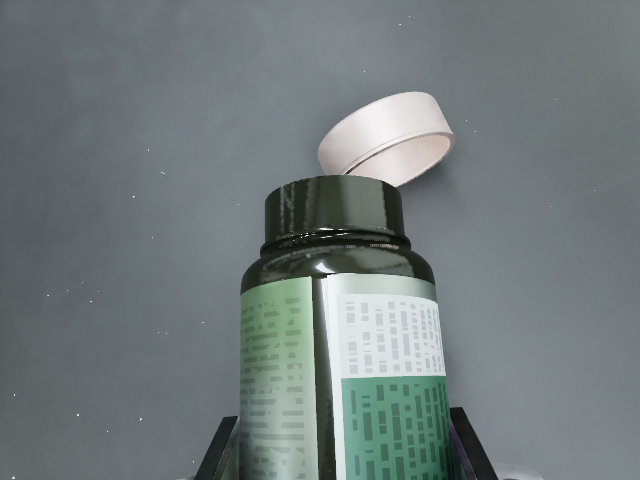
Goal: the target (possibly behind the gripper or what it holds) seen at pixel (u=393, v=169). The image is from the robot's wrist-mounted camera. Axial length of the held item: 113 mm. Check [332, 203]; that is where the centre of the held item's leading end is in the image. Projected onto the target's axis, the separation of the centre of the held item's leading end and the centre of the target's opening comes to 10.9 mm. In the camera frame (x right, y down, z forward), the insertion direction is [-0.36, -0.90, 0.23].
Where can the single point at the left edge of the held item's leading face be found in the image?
[269, 212]
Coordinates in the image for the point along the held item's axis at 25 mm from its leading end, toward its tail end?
[336, 272]
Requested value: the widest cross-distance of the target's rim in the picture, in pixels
123 px
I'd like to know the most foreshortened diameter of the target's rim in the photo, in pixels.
38 px
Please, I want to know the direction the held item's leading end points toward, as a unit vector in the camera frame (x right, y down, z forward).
[-0.04, -0.95, 0.30]
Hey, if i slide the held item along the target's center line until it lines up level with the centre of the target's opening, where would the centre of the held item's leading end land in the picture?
[321, 176]
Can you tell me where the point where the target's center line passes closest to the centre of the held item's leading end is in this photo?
[404, 193]
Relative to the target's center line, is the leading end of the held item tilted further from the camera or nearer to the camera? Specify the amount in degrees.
Further, 7°
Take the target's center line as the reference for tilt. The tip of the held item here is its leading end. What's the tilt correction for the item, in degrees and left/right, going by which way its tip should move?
18° left
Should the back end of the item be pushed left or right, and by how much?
Right, 18°
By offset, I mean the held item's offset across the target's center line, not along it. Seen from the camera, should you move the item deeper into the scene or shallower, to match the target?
Deeper
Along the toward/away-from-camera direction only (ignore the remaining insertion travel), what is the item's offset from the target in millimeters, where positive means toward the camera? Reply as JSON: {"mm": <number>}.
{"mm": 27}
